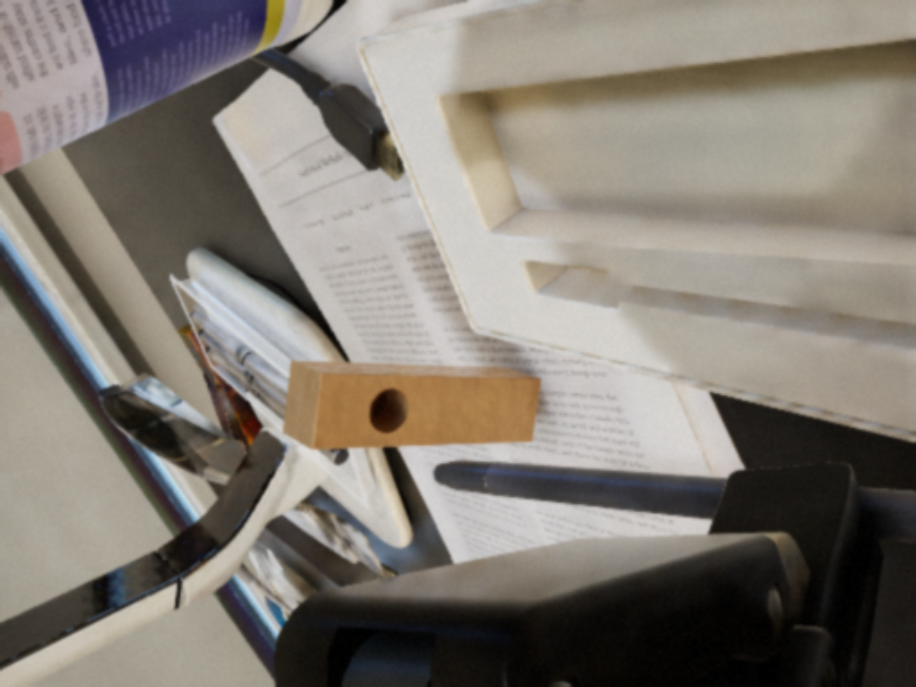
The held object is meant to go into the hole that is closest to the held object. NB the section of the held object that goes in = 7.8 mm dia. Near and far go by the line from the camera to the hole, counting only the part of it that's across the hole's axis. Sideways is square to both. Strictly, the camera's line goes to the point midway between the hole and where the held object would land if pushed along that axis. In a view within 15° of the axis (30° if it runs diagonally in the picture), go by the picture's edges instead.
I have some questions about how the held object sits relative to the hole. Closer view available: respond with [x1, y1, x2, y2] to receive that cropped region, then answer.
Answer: [280, 370, 490, 580]
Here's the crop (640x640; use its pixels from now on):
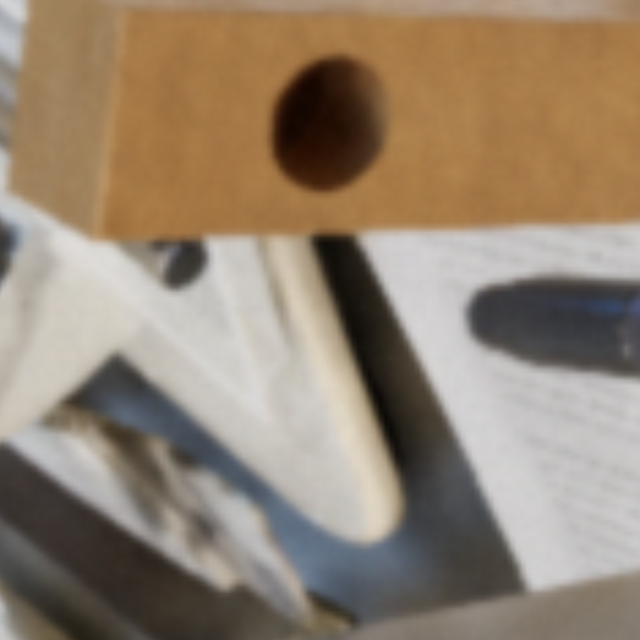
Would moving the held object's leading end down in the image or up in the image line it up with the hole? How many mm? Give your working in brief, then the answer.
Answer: Leading end at (480,314), hole at (331,124)
Gap along the axis ≈ 29.8 mm
Pushed straight in, it lands at (303,225)
Its miss has a component of 103.4 px down in the image
Scale that way ≈ 10.57 px/mm
Offset = 103.4 / 10.57 = 9.8 mm
Answer: 9.8 mm up
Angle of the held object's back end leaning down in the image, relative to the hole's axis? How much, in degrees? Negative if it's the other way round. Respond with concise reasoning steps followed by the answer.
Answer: Leading end at (480,314)
10 mm back along its center line: (559,322)
If it were straight, that would be at (548,349)
The difference has a component of 29.1 px up in the image
At about 12.09 px/mm, that's 29.1 / 12.09 = 2.4 mm
Its back end leans asin(2.4 / 10) = 14° that way, so its leading end points down in the image
Answer: -14
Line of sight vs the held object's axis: 42°
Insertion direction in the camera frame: [-0.59, -0.17, 0.79]
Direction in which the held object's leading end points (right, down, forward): [-0.68, 0.05, 0.73]
